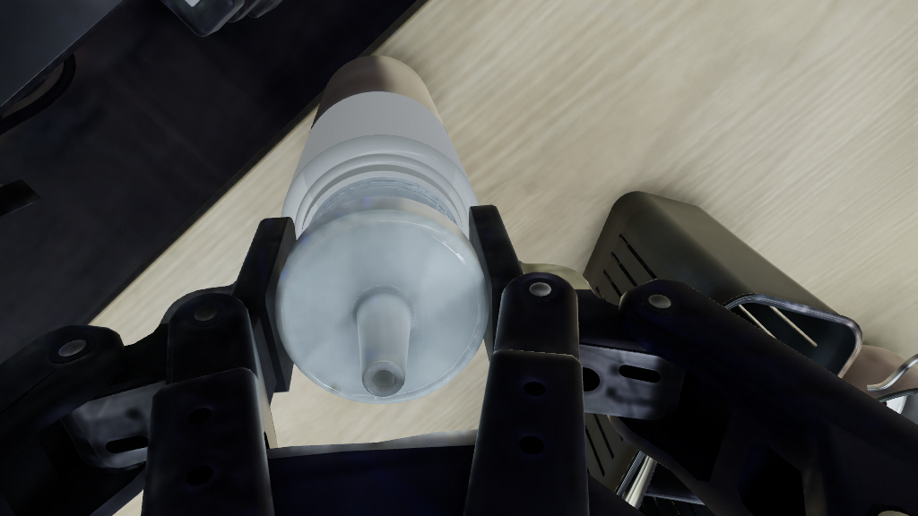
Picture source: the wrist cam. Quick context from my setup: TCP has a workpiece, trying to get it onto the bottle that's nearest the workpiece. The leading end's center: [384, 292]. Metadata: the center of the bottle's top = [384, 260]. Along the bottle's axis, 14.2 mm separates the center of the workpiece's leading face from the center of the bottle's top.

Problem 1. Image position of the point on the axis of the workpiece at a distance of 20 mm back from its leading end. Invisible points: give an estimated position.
[384, 337]
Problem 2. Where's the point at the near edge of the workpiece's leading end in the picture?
[380, 194]
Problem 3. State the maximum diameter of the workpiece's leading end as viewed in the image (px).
201 px
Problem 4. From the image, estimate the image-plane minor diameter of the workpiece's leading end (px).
182 px
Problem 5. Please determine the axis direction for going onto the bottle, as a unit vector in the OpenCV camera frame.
[-0.13, -0.44, 0.89]
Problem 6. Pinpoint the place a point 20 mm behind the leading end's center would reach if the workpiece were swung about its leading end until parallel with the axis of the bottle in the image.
[386, 349]
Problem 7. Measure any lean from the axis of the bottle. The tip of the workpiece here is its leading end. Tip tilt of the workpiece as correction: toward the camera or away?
As correction, the tip should be tilted 7° toward the camera.
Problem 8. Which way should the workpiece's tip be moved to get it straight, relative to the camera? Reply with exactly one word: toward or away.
toward
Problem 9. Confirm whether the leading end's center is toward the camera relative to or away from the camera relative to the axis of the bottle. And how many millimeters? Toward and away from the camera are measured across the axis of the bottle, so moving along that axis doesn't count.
Away, 0.2 mm
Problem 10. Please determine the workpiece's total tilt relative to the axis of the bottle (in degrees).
7°
